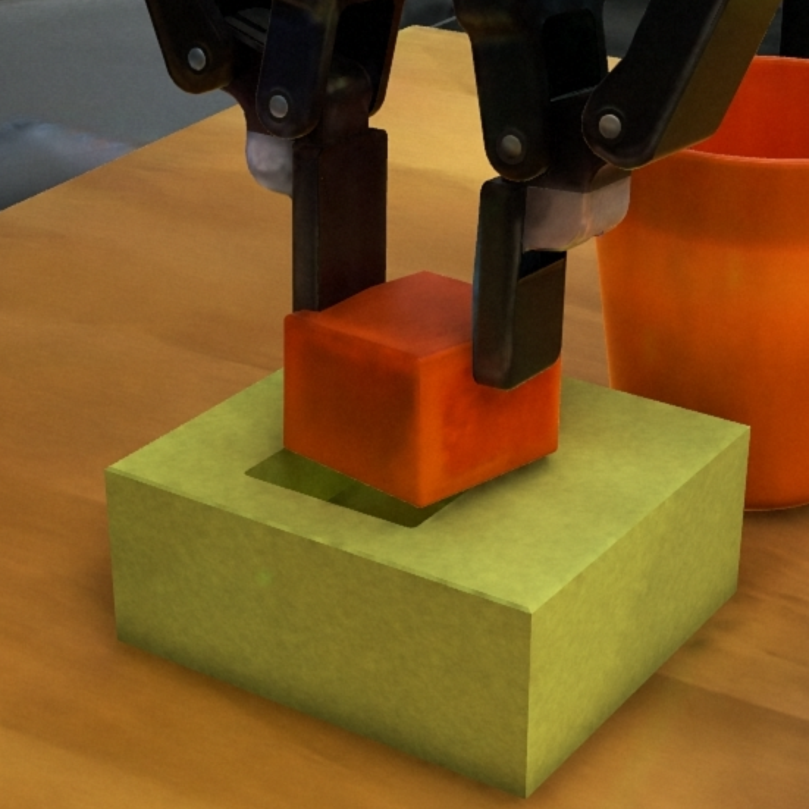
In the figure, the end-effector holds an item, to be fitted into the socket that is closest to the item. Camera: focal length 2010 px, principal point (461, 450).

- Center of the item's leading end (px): (420, 450)
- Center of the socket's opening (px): (384, 461)
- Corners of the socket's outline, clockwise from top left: (241, 473), (359, 401), (524, 449), (413, 530)
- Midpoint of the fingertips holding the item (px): (425, 357)
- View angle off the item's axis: 65.7°
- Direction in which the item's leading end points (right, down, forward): [-0.01, 0.91, 0.41]
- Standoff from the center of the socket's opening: 1.3 mm
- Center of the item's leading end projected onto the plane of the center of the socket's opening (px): (420, 457)
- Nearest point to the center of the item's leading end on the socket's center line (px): (384, 454)
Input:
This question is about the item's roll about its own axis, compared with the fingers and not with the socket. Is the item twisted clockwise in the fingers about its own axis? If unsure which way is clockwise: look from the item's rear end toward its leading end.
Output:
Yes
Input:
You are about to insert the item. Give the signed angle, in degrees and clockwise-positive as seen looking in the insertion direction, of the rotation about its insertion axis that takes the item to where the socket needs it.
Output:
-12.2°
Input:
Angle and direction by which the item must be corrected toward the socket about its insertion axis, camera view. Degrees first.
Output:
12.2° counterclockwise
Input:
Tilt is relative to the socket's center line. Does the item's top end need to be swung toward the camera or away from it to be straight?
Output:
The top end needs to be swung toward the camera.
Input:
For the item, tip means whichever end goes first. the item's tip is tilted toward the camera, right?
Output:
yes
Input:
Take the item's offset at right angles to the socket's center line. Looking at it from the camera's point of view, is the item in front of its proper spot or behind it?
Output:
behind
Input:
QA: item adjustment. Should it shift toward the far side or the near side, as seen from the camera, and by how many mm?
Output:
Near side, 1.8 mm
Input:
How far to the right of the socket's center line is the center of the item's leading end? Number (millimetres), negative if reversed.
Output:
6.7
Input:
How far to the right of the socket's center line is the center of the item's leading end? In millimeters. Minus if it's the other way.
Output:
6.7
